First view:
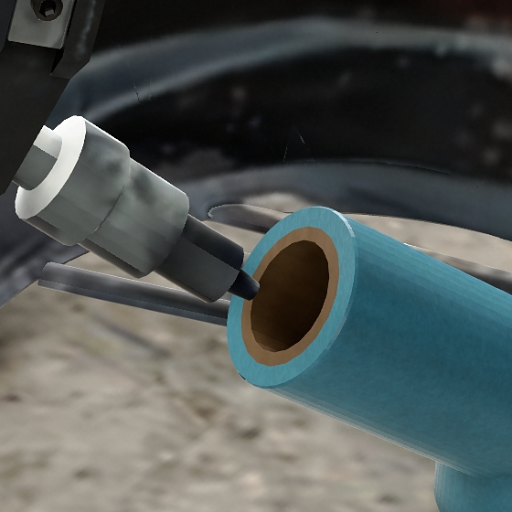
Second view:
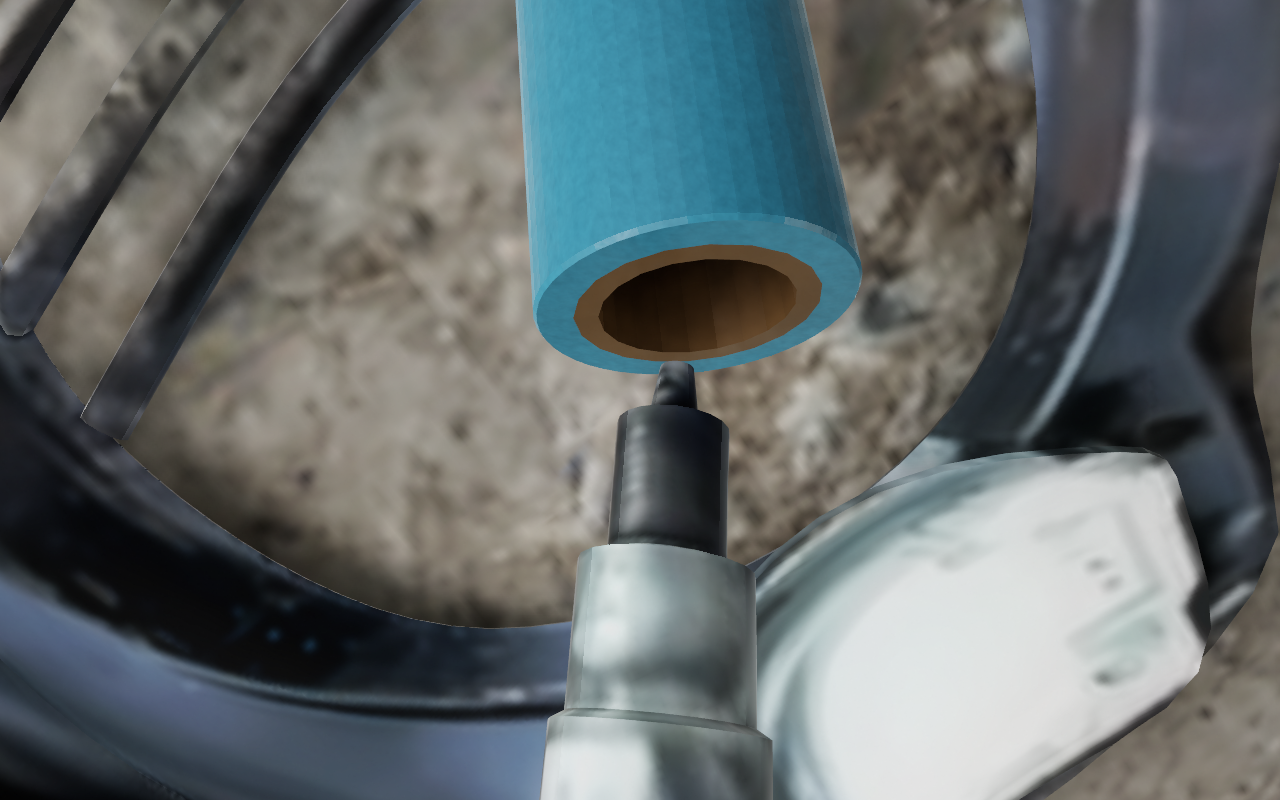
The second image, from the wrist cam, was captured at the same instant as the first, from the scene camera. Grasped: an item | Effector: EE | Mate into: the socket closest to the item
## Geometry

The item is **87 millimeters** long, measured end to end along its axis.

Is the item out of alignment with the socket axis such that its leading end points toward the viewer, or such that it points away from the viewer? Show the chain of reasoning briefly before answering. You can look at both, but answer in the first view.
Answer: Leading end at (253, 291)
50 mm back along its center line: (49, 165)
If it were straight, that would be at (47, 200)
The difference has a component of 16.5 px away from the viewer
At about 2.73 px/mm, that's 16.5 / 2.73 = 6.0 mm
Its rear end leans asin(6.0 / 50) = 7° that way, so its leading end points toward the viewer
So: Toward
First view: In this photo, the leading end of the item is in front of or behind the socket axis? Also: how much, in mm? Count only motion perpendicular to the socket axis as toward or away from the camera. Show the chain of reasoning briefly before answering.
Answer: The first view: leading end at (253, 291), socket at (289, 295)
The second view: leading end at (676, 368), socket at (697, 310)
Let g be the gap along the axis, d the offset away from the first view's camera, and s the offset downward in the first view
s ≈ 2.1 mm
In the first view it looks 6.7 mm out along the axis: 0.81 g + 0.59 d = 6.7
In the second view it looks -3.2 mm across the axis (right is positive): -0.98 d + 0.21 s = -3.2
Solving: g = 5.6 mm, d = 3.7 mm
So: 3.7 mm behind
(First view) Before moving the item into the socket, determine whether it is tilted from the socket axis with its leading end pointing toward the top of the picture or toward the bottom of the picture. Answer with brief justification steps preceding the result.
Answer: Leading end at (253, 291)
50 mm back along its center line: (49, 165)
If it were straight, that would be at (47, 200)
The difference has a component of 32.6 px toward the top of the picture
At about 5.47 px/mm, that's 32.6 / 5.47 = 6.0 mm
Its rear end leans asin(6.0 / 50) = 7° that way, so its leading end points toward the bottom of the picture
So: Down
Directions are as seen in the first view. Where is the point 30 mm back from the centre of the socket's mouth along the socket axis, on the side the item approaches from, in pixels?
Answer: (170, 242)
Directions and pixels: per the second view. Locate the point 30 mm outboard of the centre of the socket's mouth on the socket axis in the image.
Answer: (732, 573)
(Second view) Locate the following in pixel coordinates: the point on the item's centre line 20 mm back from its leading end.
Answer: (669, 536)
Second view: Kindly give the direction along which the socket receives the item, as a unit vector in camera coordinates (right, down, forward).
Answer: [-0.10, -0.93, 0.36]
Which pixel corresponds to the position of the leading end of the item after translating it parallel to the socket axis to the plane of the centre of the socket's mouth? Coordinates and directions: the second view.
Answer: (671, 325)
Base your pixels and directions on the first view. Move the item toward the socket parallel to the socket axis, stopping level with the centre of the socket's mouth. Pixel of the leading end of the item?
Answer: (274, 301)
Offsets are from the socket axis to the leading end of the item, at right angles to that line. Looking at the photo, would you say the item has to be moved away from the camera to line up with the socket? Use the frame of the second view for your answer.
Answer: No
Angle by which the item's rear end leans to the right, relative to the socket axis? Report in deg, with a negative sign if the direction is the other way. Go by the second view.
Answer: -8
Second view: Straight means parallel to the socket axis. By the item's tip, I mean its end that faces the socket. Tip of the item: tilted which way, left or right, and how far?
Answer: 8° to the right
